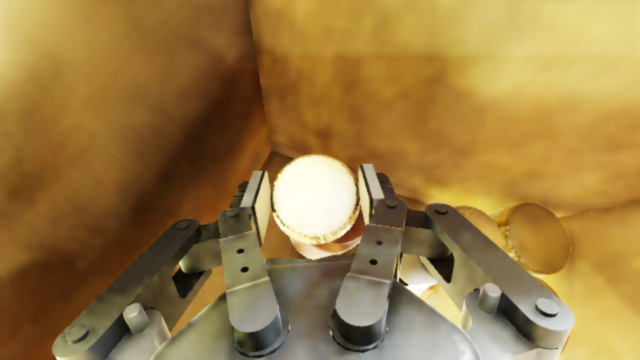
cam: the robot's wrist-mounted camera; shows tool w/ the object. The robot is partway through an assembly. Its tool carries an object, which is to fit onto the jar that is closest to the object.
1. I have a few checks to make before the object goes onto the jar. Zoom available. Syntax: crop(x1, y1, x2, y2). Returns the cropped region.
crop(230, 80, 470, 320)
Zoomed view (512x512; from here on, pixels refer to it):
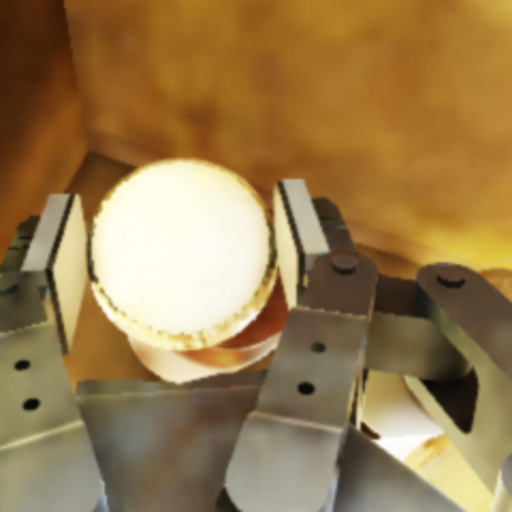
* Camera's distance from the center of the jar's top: 19.6 cm
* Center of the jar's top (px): (238, 267)
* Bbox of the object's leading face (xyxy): [89, 169, 277, 350]
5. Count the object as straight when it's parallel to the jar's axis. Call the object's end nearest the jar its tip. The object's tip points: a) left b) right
b
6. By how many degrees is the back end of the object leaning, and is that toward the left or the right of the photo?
13.7°, toward the left.
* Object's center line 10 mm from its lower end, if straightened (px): (189, 244)
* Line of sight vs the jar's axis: 22.2°
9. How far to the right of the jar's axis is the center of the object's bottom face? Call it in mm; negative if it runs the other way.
-18
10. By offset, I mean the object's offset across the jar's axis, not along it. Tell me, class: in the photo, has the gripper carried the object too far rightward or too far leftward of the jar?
It has carried it too far leftward.
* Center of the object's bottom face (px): (182, 255)
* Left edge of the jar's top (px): (163, 263)
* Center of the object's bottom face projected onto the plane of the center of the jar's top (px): (177, 264)
